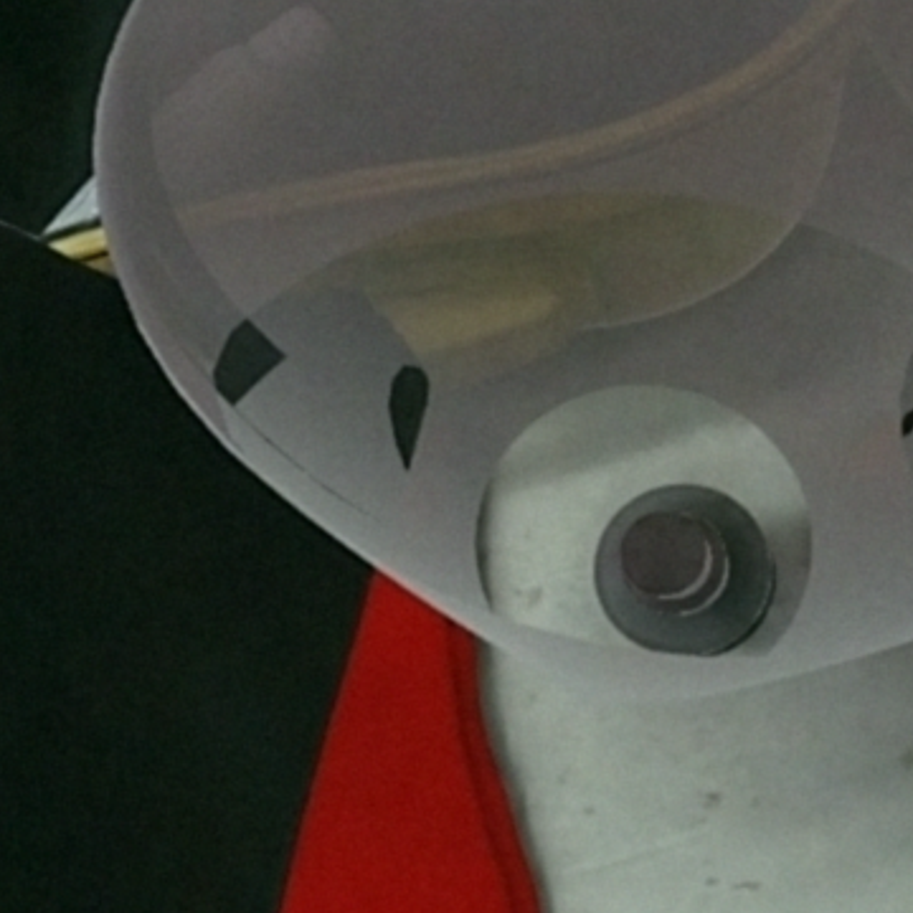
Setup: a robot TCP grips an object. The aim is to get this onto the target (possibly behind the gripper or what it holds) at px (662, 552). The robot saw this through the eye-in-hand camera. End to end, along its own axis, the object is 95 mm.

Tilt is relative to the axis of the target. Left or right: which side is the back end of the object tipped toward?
Right

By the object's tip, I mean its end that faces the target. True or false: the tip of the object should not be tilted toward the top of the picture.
False

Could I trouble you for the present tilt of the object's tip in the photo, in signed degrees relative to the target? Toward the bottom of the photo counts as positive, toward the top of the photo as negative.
+7°
